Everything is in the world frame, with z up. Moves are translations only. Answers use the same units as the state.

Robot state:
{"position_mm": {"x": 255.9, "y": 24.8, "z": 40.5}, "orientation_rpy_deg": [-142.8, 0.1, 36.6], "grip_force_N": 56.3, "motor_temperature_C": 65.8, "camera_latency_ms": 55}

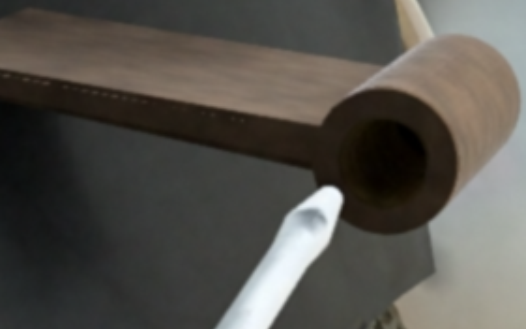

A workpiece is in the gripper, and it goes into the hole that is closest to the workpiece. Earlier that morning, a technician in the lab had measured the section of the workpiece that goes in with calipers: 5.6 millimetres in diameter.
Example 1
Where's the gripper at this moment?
{"x": 255.9, "y": 24.8, "z": 40.5}

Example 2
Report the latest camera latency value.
55 ms
